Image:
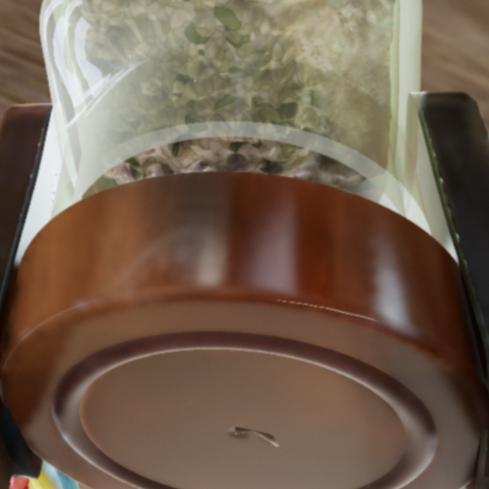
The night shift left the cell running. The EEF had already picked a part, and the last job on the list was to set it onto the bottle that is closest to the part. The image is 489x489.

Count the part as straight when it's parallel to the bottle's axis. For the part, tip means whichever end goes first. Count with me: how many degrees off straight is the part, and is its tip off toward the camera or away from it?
5 degrees, toward the camera.

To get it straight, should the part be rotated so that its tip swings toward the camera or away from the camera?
Away from the camera

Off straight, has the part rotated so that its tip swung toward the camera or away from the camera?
Toward the camera

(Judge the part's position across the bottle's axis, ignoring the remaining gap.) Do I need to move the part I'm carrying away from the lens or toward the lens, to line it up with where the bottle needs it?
I need to move it toward the lens.

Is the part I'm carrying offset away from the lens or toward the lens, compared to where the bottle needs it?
It's offset away from the lens.

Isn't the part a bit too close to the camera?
No
